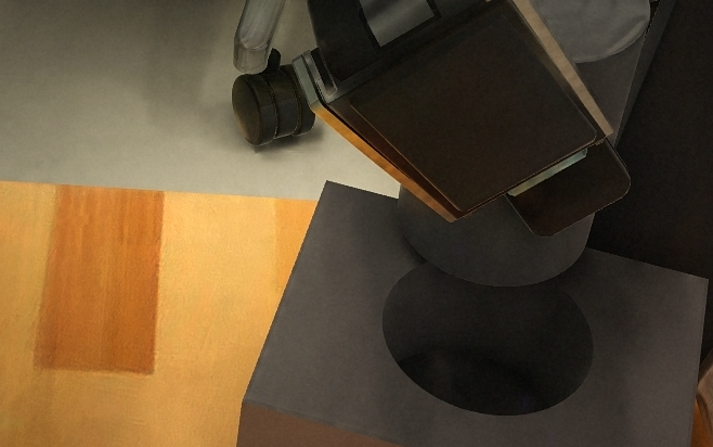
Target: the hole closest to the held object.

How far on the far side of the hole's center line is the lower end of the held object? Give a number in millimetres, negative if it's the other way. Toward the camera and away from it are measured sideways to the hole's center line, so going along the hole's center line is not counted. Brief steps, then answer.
Lower end at [492, 217], hole at [487, 331]
Gap along the axis ≈ 3.4 mm
Pushed straight in, it lands at [489, 228]
Its miss has a component of 100.0 px farther from the camera
Scale that way ≈ 3.24 px/mm
Offset = 100.0 / 3.24 = 30.9 mm
So: 30.9

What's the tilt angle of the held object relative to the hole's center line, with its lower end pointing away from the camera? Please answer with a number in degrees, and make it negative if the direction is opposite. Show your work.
If it were straight, the held object would be seen about 47° from end-on
It's seen about 47° from end-on
Its top leans 47 - 47 = 0°
So: 0

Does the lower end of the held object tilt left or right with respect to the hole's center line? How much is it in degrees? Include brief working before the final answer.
Lower end at [492, 217]
50 mm back along its center line: [531, 38]
If it were straight, that would be at [540, 38]
The difference has a component of 8.6 px left
At about 5.02 px/mm, that's 8.6 / 5.02 = 1.7 mm
Its top leans asin(1.7 / 50) = 2° that way, so its lower end points right
So: Right, 2 deg
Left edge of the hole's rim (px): [384, 302]
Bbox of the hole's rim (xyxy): [382, 254, 592, 415]
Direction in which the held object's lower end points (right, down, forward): [-0.07, 0.69, 0.72]
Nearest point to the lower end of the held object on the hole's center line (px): [491, 320]
